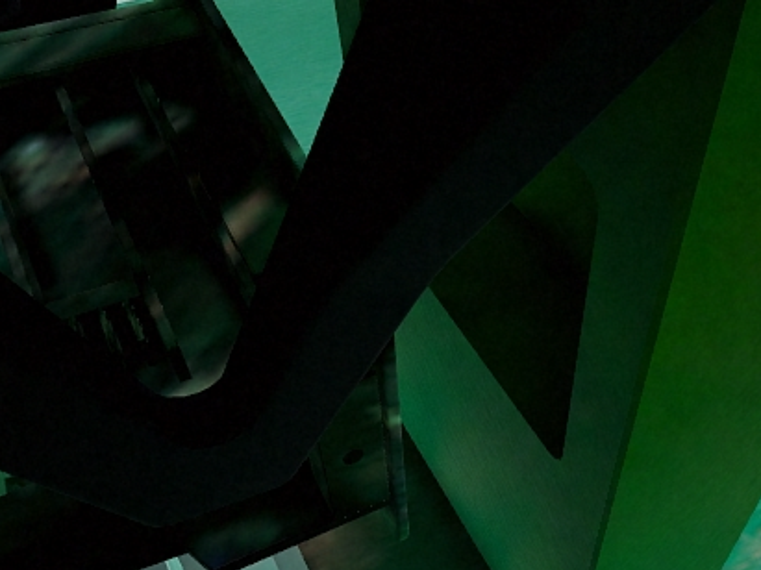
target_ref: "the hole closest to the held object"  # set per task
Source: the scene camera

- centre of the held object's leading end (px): [307, 277]
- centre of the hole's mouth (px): [461, 208]
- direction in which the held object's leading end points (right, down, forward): [0.87, -0.37, 0.32]
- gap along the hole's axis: 25 mm
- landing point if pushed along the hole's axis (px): [476, 216]
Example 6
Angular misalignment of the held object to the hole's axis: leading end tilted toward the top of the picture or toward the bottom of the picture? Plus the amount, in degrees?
2° down
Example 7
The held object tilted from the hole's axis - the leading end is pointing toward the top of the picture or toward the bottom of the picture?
down
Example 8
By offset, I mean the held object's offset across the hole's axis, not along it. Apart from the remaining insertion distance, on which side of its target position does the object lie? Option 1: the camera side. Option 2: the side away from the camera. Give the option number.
1
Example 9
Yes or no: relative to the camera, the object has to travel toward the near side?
No
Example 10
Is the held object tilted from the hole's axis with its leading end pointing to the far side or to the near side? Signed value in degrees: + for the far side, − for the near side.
+1
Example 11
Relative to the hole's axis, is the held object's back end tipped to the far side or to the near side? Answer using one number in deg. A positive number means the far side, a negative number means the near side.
-1
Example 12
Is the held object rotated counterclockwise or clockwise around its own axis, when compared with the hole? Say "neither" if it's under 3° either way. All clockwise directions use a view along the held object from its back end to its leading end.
neither
